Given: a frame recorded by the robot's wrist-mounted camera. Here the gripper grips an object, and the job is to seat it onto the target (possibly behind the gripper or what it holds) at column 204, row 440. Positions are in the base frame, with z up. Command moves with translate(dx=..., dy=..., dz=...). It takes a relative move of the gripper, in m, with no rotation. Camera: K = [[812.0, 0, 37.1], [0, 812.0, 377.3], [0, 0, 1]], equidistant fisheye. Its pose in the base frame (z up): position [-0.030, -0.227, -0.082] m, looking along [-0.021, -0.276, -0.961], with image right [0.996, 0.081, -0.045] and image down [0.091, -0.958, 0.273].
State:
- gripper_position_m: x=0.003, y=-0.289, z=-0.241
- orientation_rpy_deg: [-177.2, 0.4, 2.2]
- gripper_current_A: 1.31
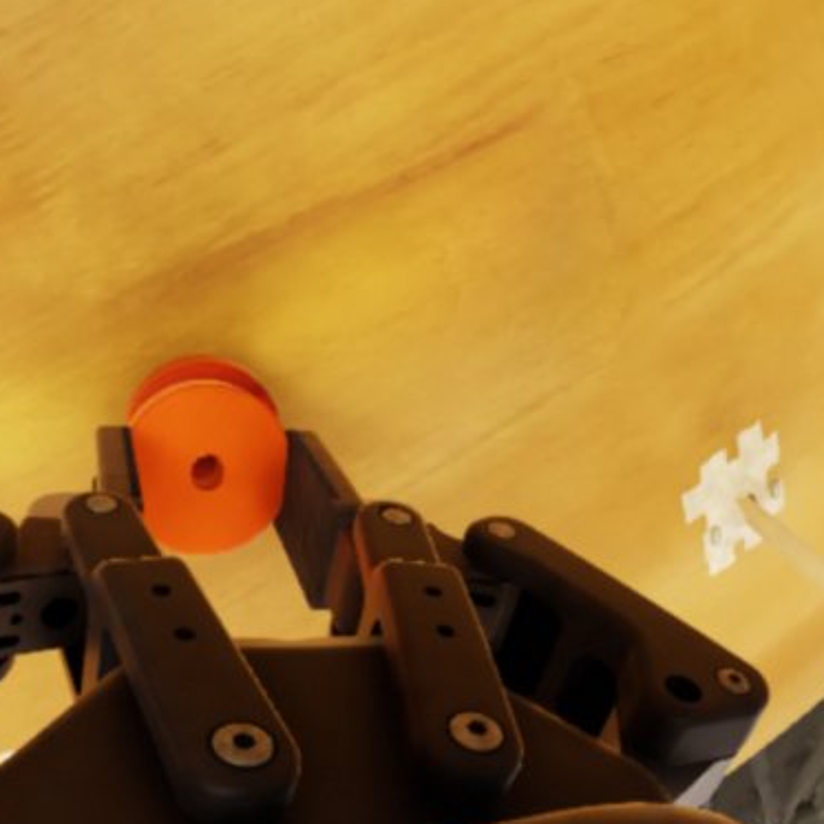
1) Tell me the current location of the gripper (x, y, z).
x=0.003, y=-0.289, z=-0.241

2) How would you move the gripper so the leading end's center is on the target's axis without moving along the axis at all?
translate(dx=0.002, dy=0.001, dz=0.000)

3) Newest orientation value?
[-177.2, 0.4, 2.2]
